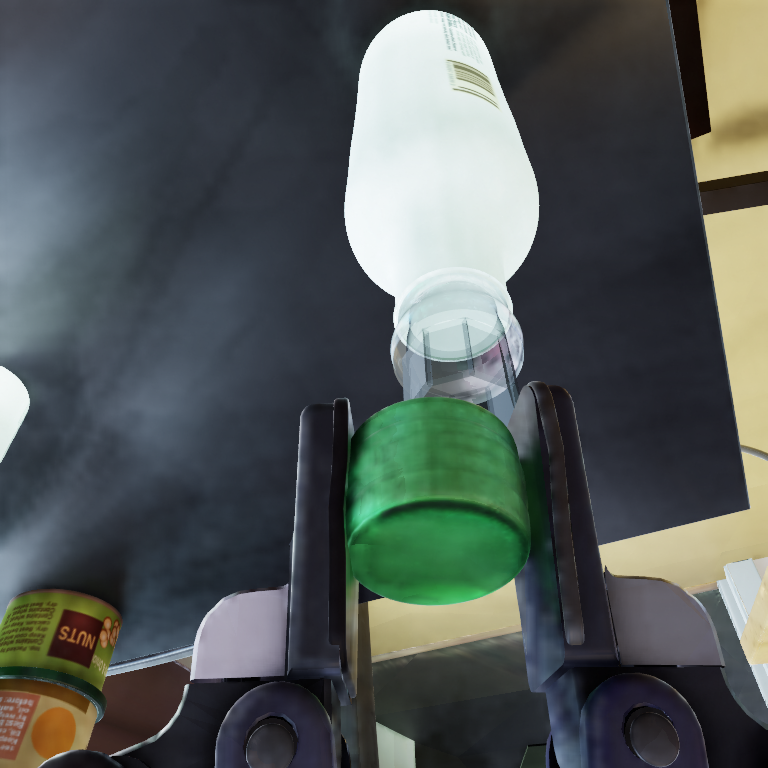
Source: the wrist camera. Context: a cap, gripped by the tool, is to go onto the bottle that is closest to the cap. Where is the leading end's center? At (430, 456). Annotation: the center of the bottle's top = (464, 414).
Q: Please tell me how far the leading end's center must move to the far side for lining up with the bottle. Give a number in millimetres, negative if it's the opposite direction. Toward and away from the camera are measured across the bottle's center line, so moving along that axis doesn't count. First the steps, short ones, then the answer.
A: Leading end at (430, 456), bottle at (464, 414)
Gap along the axis ≈ 16.8 mm
Pushed straight on, it lands at (424, 379)
Its miss has a component of 39.2 px to the near side
Scale that way ≈ 4.13 px/mm
Offset = 39.2 / 4.13 = 9.5 mm
Answer: 9.5
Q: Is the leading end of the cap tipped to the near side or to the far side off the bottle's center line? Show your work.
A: If it were straight, the cap would be seen about 50° from end-on
It's seen about 47° from end-on
Its tail end leans 50 - 47 = 3° to the near side, so its leading end points to the far side
Answer: Far side
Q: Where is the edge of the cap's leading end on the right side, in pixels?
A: (517, 448)
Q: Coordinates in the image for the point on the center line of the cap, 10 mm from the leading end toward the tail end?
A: (433, 510)
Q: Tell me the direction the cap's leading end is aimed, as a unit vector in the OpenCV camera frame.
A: [0.00, -0.66, 0.75]
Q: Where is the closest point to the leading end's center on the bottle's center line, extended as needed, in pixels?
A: (474, 492)
